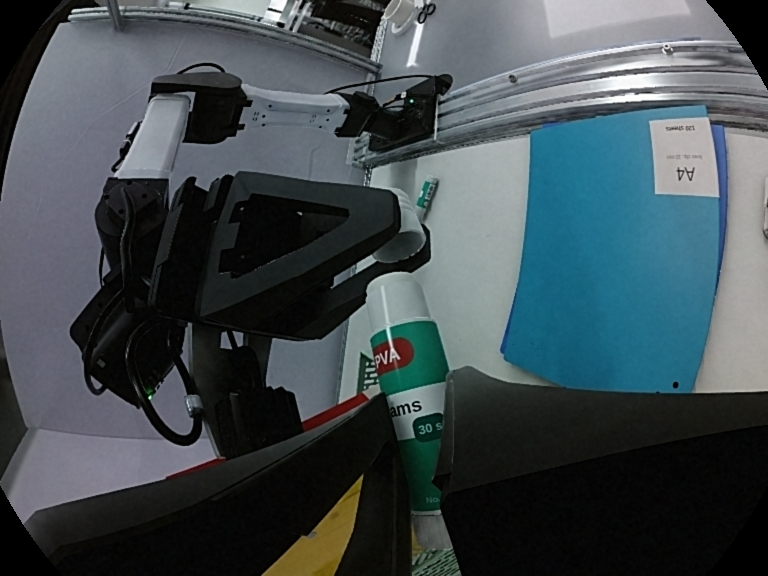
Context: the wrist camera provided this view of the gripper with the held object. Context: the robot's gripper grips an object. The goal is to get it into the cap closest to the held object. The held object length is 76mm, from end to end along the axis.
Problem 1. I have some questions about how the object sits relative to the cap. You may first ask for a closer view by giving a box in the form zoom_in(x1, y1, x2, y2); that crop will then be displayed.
zoom_in(180, 140, 580, 540)
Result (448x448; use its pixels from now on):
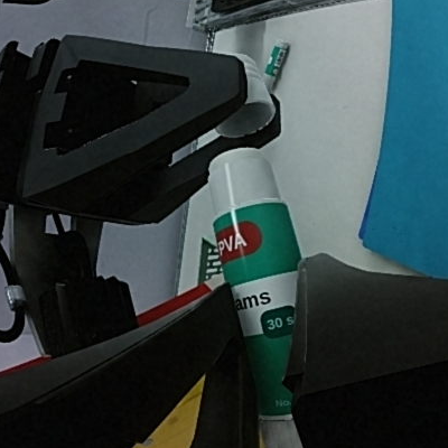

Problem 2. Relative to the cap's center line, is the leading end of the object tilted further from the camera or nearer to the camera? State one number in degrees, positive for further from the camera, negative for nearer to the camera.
1

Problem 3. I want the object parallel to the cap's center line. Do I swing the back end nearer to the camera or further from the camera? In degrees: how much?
further, 1 deg

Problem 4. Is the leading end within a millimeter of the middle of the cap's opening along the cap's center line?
no

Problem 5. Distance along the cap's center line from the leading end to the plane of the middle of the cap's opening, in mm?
15.1 mm

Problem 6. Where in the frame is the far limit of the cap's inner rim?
[249, 133]

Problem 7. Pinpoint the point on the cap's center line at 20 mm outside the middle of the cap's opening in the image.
[266, 177]

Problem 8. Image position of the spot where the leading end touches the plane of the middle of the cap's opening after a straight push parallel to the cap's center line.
[221, 116]

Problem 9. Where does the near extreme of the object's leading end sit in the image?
[231, 148]

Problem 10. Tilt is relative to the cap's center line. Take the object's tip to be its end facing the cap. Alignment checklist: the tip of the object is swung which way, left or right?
right

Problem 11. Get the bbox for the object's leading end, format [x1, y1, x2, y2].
[208, 145, 264, 174]

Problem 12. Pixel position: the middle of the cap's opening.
[245, 120]

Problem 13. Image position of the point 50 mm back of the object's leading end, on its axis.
[282, 349]

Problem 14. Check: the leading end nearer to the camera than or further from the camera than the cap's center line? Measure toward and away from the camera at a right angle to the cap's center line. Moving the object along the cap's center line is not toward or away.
nearer

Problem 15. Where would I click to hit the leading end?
[236, 161]

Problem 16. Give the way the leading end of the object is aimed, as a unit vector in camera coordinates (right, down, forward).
[-0.21, -0.88, 0.43]
